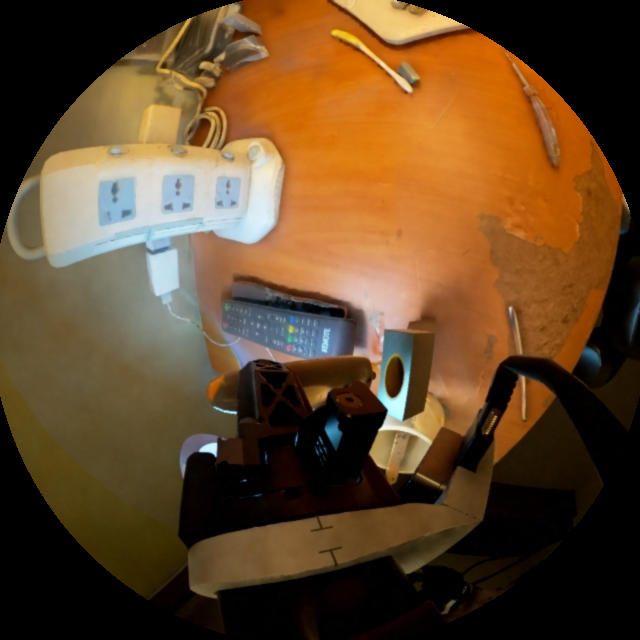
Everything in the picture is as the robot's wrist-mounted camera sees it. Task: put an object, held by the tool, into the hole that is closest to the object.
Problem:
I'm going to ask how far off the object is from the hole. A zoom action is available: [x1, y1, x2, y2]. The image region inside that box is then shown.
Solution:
[210, 240, 480, 510]
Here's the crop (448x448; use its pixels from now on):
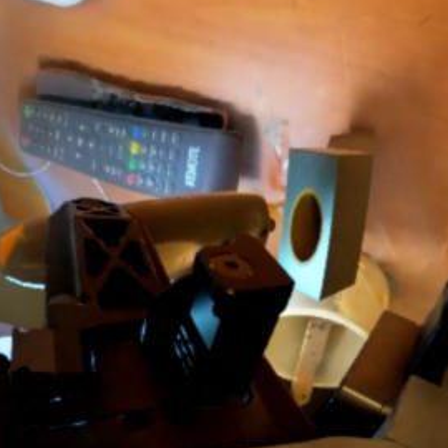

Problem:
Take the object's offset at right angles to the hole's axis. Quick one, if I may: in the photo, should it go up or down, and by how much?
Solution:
Down, 6 mm

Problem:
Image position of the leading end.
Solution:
(271, 224)

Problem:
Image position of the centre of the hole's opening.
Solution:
(305, 228)

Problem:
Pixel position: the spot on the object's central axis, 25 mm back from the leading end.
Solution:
(231, 231)

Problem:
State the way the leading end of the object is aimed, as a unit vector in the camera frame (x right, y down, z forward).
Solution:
[0.86, 0.02, 0.51]

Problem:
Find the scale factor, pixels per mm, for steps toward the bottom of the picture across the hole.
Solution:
1.9

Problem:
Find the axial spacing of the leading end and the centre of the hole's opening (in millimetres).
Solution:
25

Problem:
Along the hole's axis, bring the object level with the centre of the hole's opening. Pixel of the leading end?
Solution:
(304, 217)

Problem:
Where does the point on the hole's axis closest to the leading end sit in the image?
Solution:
(272, 236)

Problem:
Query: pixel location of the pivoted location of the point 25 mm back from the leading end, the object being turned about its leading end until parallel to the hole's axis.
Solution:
(231, 231)
